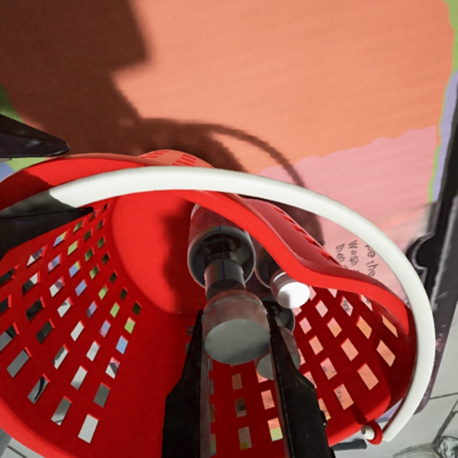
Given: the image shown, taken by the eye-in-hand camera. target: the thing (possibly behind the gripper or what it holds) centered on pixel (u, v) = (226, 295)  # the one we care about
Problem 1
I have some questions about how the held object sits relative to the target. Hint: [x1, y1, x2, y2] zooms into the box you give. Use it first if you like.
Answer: [180, 250, 280, 350]
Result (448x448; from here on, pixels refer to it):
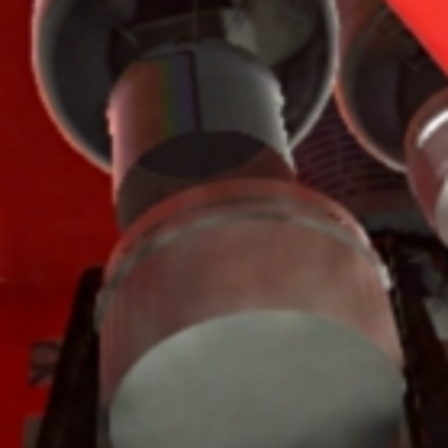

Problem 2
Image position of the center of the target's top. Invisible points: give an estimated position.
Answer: (207, 204)

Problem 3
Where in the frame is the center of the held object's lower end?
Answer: (240, 280)

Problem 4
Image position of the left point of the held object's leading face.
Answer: (104, 298)

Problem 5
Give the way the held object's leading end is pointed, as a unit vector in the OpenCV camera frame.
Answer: [-0.08, -0.46, 0.89]

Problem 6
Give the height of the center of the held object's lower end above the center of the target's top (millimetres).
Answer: 12.2 mm

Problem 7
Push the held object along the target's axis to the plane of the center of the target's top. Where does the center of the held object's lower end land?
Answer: (228, 198)

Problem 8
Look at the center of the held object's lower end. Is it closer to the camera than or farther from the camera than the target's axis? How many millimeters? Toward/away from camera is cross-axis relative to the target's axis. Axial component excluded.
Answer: closer, 0.5 mm
